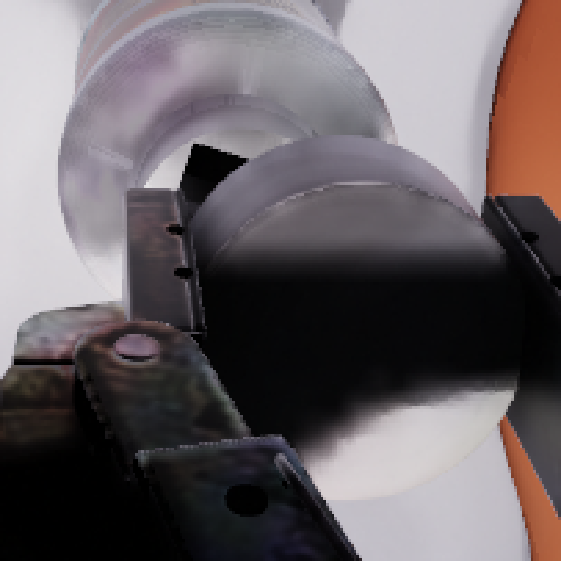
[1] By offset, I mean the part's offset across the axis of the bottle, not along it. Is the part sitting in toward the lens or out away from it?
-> in

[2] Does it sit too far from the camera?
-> No.

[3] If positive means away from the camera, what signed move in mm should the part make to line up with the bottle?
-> +1.3 mm

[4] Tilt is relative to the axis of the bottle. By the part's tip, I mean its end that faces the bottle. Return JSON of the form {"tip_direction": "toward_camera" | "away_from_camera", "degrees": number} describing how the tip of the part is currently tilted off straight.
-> {"tip_direction": "toward_camera", "degrees": 4}

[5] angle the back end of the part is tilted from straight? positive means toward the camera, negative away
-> -4°

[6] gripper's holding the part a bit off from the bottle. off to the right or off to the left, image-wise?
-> to the right

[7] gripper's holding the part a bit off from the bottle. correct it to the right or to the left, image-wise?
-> to the left

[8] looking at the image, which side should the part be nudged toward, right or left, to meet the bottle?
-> left
